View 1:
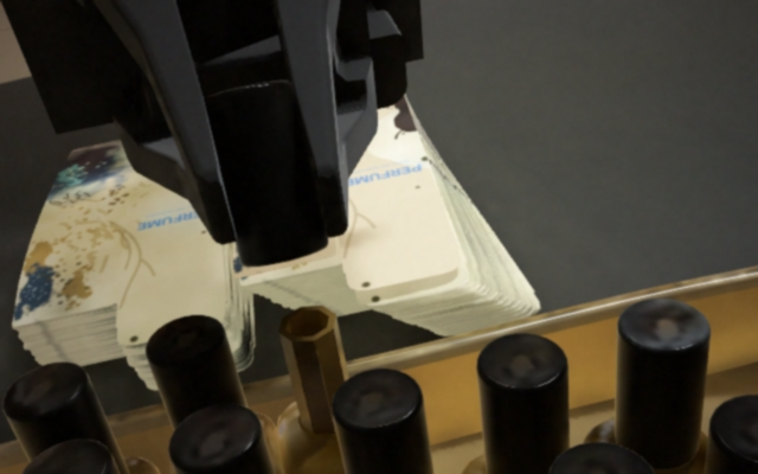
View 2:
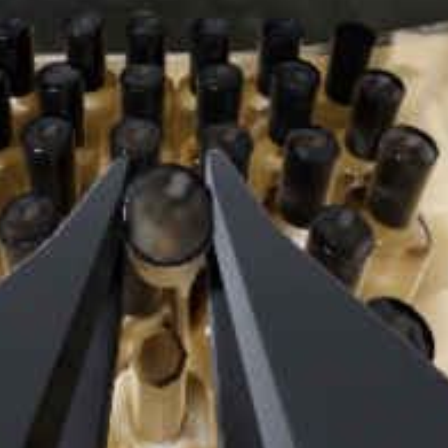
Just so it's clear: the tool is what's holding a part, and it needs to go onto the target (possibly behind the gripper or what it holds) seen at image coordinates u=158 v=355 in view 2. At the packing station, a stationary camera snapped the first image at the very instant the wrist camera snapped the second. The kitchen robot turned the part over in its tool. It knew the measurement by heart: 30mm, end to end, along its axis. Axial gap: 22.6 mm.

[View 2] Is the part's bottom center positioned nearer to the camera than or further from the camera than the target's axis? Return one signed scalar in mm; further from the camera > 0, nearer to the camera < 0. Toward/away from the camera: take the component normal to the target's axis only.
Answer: 9.9

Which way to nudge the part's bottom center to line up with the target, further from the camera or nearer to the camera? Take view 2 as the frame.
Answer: Nearer

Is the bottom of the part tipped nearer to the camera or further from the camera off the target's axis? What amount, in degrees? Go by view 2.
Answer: 24.9° further

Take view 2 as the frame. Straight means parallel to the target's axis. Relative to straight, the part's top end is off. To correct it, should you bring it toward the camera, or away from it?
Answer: away
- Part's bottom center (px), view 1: (285, 256)
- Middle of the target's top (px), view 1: (307, 323)
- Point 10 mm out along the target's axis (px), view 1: (298, 282)
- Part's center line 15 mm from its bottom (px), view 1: (265, 172)
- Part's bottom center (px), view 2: (167, 243)
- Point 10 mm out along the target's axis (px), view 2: (159, 329)
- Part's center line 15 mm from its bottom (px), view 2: (167, 228)
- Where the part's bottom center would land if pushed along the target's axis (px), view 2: (166, 306)
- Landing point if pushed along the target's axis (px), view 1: (309, 355)
